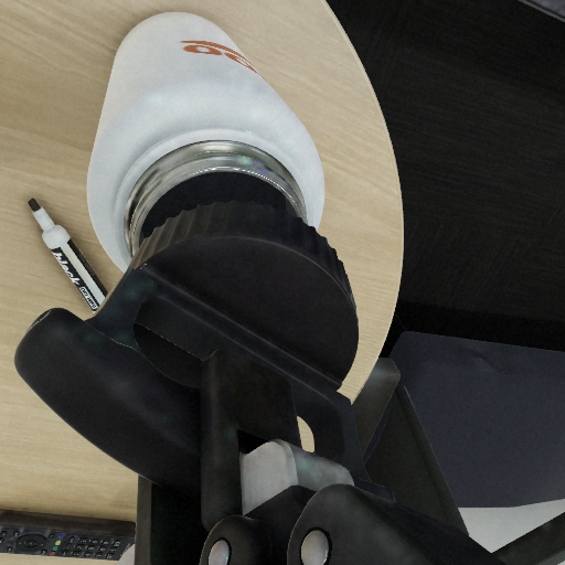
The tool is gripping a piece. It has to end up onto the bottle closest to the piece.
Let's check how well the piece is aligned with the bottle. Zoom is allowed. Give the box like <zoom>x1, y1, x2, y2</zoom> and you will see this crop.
<zoom>120, 150, 440, 470</zoom>
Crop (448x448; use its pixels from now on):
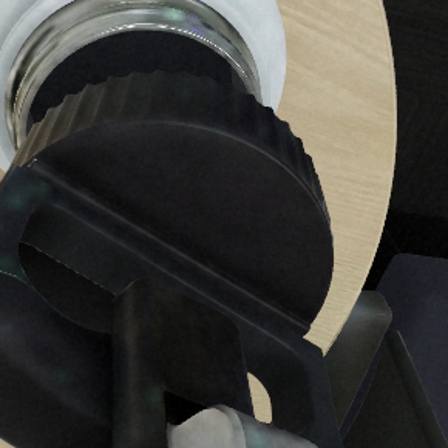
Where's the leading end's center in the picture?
(166,211)
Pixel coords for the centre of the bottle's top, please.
(145,139)
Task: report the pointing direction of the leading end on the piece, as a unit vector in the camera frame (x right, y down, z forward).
[-0.03, -0.55, 0.83]
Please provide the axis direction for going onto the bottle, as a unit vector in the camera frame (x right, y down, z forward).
[-0.22, -0.55, 0.81]
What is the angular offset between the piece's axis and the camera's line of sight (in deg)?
36 degrees
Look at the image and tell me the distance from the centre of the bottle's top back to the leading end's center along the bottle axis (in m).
0.0191 m
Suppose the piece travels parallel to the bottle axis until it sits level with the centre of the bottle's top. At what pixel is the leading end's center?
(154,165)
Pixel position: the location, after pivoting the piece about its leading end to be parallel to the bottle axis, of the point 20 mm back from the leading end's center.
(181,270)
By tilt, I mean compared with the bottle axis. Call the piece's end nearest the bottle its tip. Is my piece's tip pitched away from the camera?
Yes.
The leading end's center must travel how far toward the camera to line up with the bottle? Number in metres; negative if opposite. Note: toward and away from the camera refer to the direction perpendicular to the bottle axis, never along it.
0.0076
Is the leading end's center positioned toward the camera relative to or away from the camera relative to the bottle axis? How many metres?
away, 0.0076 m
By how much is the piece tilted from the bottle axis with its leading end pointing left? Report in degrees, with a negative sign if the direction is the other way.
-11
